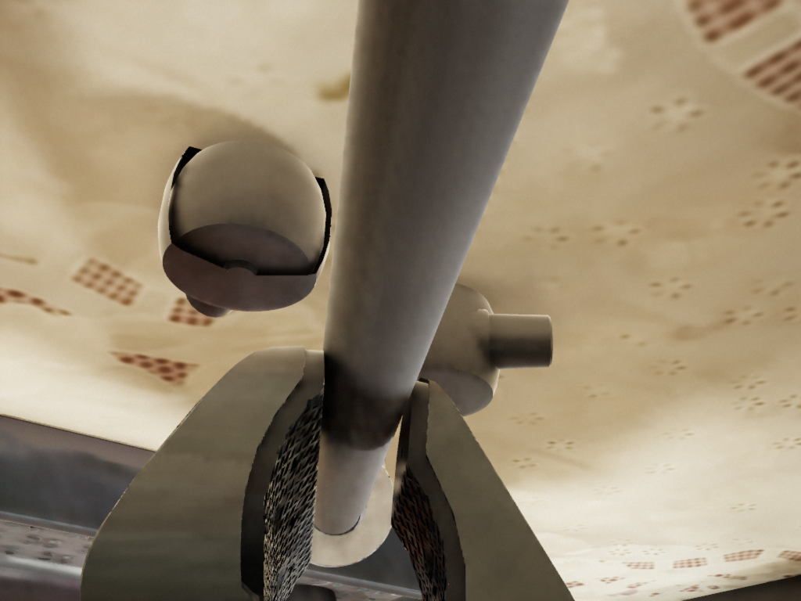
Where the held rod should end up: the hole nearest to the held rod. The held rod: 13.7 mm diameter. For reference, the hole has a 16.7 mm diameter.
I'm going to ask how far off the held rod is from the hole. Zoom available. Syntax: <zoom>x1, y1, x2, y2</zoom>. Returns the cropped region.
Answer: <zoom>270, 420, 440, 590</zoom>
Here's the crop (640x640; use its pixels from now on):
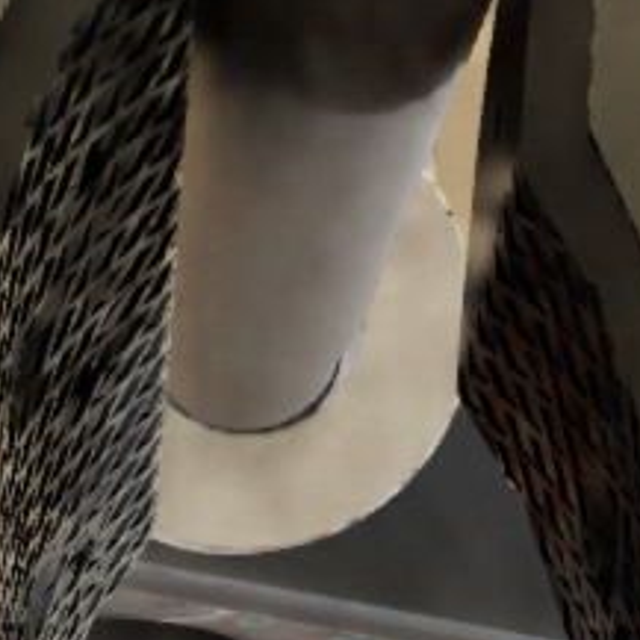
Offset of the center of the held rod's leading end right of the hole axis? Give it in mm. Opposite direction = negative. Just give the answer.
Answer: -1
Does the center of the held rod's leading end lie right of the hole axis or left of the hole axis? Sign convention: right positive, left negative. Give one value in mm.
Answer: -1
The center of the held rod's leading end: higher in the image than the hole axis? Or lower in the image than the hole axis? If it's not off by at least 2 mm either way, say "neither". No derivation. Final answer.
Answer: lower
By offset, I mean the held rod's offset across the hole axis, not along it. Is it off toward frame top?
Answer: No
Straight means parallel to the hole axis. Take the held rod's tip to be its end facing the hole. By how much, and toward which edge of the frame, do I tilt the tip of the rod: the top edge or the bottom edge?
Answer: 7° toward the top edge
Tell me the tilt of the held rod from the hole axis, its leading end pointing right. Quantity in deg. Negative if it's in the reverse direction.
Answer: -1
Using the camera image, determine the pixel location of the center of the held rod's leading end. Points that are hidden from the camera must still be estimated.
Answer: (245, 332)
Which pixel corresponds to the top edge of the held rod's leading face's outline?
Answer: (246, 234)
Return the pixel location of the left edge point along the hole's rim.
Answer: (129, 312)
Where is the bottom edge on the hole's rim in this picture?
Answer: (245, 435)
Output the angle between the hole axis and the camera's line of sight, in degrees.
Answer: 4°
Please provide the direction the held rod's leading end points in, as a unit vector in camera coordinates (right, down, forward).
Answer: [-0.11, 0.40, 0.91]
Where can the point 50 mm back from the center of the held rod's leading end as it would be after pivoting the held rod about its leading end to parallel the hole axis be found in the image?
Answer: (272, 269)
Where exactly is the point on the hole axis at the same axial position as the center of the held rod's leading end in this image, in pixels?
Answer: (256, 292)
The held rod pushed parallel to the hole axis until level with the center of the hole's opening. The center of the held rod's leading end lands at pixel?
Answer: (237, 350)
